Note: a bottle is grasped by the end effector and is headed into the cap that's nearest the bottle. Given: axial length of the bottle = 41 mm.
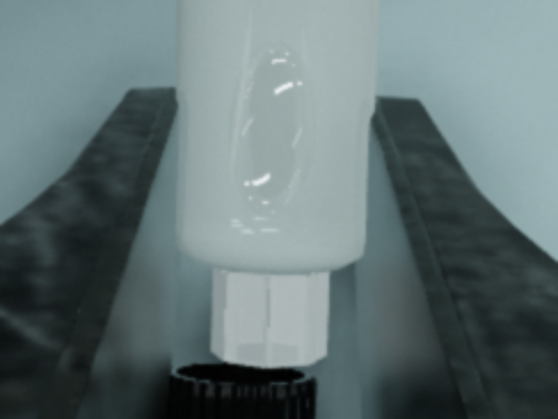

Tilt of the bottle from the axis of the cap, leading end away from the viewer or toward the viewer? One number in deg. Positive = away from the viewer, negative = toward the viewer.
+6.3
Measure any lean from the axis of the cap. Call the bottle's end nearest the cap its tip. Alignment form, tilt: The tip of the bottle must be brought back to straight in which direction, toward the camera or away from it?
The tip must be brought back 6.3° toward the camera.
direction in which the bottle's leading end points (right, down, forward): [-0.03, 0.99, 0.11]
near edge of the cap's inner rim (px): (239, 383)
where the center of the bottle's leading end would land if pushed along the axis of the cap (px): (268, 374)
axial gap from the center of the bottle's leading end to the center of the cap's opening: 2.2 mm
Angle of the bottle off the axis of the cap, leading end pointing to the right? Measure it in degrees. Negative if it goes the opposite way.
+0.8
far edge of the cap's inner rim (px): (241, 363)
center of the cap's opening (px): (240, 373)
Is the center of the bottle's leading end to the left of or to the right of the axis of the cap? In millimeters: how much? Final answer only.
right, 2.9 mm
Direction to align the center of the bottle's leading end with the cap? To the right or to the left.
left
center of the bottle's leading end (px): (268, 353)
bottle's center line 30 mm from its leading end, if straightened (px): (280, 70)
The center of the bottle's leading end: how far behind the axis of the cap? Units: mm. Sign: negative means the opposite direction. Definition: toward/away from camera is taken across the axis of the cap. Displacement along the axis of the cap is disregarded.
0.0
